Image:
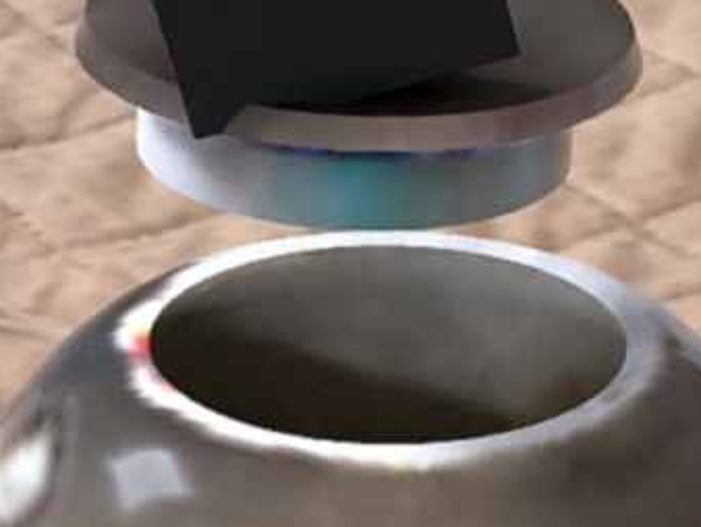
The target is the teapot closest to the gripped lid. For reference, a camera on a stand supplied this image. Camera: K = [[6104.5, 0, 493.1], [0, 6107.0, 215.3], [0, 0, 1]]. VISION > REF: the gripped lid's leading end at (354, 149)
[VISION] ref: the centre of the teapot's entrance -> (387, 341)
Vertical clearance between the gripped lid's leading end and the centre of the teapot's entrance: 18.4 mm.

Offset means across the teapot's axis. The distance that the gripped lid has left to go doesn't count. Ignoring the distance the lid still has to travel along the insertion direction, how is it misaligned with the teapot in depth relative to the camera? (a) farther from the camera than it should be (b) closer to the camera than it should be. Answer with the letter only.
b

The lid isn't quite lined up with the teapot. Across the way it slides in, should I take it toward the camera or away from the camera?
away

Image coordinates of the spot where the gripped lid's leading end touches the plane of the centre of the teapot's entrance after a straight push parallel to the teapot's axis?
(352, 356)

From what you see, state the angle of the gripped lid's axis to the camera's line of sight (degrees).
68.7°

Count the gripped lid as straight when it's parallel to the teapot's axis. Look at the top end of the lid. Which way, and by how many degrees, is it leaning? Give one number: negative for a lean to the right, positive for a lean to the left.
-1.9°

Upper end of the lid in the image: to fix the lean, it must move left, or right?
left

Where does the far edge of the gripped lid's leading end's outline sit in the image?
(355, 72)

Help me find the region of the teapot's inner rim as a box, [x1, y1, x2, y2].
[148, 245, 628, 445]

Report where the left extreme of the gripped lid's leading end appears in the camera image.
(136, 140)

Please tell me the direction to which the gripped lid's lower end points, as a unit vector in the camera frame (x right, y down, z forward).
[-0.05, 0.93, 0.37]

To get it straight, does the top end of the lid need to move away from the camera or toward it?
Toward

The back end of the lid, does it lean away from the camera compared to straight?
Yes
